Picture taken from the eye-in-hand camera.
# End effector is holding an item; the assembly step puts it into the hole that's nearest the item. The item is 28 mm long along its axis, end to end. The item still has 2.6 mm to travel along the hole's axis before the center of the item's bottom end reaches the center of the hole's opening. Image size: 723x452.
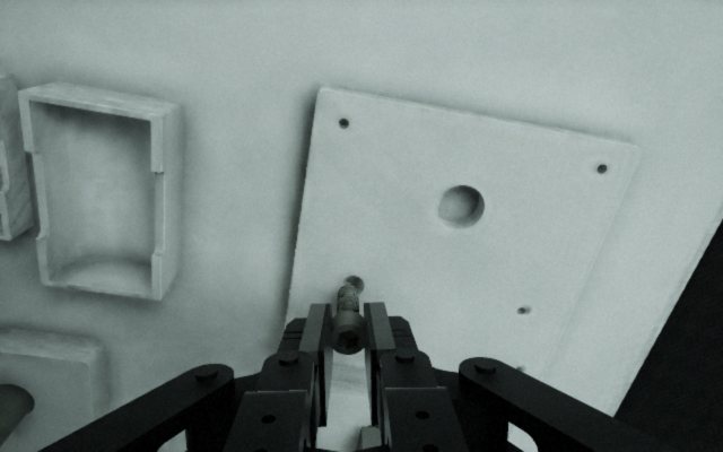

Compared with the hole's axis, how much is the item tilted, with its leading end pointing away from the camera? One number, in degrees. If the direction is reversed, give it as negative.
1
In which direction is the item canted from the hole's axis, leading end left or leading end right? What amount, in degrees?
0°
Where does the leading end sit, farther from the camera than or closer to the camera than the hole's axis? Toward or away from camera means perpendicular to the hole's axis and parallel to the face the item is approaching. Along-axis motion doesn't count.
farther
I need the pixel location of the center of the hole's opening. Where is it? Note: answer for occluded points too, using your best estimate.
(352, 286)
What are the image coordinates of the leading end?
(348, 293)
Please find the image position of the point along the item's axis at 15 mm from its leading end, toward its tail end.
(348, 316)
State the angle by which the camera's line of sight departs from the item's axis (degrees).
32
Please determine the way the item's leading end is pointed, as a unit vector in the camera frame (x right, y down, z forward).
[-0.03, -0.40, 0.92]
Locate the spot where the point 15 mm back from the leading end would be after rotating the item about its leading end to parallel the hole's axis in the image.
(348, 317)
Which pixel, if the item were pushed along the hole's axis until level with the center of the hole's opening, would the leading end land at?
(348, 290)
